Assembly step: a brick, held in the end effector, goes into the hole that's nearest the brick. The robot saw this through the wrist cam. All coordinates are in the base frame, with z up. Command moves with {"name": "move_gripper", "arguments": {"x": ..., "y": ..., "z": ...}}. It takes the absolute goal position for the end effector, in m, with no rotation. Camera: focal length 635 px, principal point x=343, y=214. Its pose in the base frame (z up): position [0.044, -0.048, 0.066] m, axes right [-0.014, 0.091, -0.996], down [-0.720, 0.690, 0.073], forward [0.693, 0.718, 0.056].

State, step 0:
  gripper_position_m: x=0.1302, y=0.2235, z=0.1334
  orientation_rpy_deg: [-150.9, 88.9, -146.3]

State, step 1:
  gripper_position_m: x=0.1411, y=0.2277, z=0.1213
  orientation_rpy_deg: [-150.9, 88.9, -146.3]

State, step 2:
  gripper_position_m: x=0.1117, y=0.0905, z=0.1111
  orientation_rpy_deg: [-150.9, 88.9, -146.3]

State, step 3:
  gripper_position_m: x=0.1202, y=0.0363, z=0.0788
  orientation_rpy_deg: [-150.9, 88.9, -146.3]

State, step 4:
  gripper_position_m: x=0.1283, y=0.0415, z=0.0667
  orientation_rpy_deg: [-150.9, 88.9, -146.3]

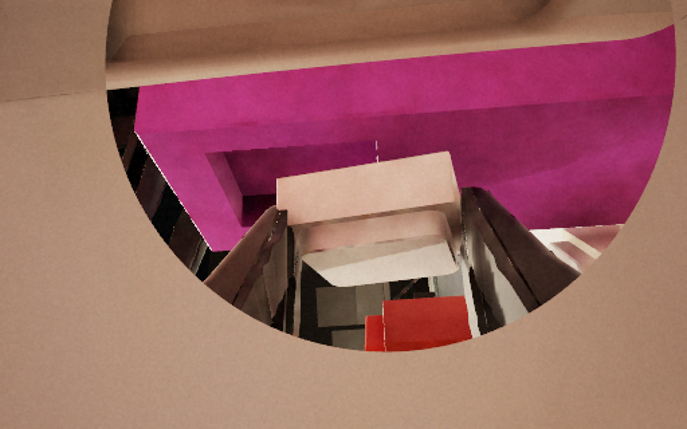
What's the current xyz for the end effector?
x=0.1283, y=0.0415, z=0.0667
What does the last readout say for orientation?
[-150.9, 88.9, -146.3]
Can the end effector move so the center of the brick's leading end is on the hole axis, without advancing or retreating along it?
{"name": "move_gripper", "arguments": {"x": 0.1298, "y": 0.0464, "z": 0.0829}}
